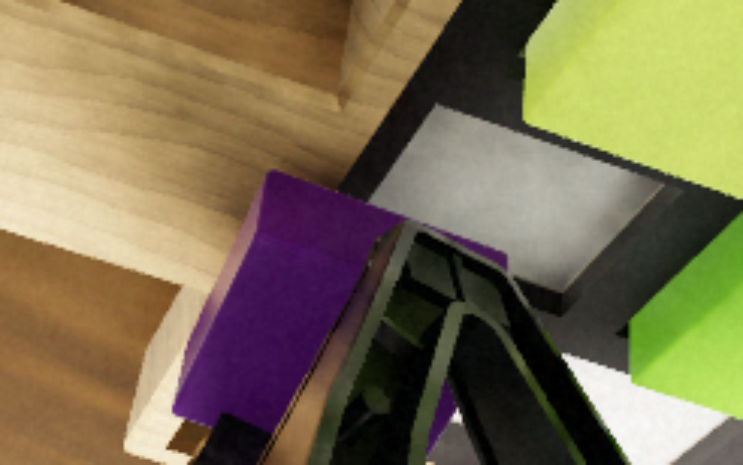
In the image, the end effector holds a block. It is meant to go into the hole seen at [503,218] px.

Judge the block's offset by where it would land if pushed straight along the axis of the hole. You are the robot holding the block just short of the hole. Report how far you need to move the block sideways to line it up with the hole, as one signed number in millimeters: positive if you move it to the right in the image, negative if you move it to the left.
+16.7 mm
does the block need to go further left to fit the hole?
no
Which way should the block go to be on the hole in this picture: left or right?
right
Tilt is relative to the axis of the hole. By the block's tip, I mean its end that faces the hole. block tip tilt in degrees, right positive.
-3
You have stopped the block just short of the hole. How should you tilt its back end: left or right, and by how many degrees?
Left, 3°
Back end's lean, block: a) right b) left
a
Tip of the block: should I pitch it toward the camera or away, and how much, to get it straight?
Toward, 15°
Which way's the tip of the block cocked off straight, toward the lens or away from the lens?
Away
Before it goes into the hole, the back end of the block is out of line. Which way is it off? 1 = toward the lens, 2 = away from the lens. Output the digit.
1
